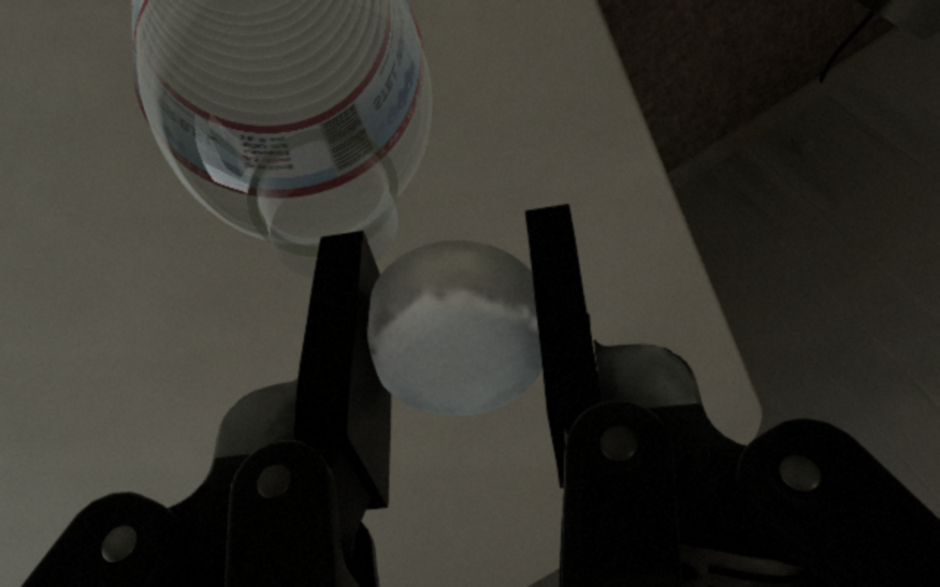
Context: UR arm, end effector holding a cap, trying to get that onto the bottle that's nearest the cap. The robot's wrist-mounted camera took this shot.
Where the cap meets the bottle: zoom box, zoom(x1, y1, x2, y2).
zoom(200, 70, 710, 580)
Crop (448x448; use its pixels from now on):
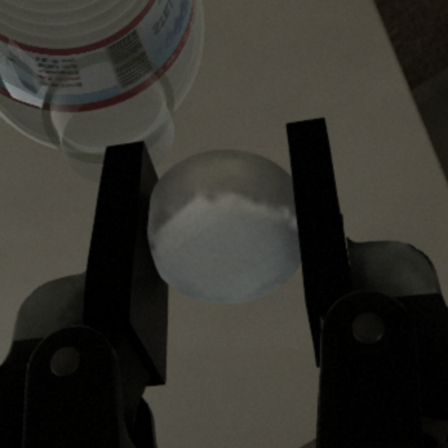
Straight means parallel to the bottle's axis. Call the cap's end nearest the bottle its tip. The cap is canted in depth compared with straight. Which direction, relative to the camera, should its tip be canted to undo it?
Toward the camera
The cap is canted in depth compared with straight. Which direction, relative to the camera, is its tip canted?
Away from the camera
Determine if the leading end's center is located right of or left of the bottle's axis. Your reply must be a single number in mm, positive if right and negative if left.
14.1
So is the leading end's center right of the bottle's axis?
Yes
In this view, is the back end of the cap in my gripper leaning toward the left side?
Yes
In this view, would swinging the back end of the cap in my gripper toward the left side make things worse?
Yes
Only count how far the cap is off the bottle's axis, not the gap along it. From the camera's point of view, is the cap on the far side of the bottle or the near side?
The far side
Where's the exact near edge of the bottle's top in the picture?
(99,96)
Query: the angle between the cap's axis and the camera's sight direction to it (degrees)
40
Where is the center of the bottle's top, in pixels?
(119,140)
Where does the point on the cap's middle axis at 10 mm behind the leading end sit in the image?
(226,247)
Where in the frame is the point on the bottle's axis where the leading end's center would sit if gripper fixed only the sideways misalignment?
(142,212)
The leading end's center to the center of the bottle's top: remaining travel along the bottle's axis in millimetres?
21.2 mm
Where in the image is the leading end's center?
(226,210)
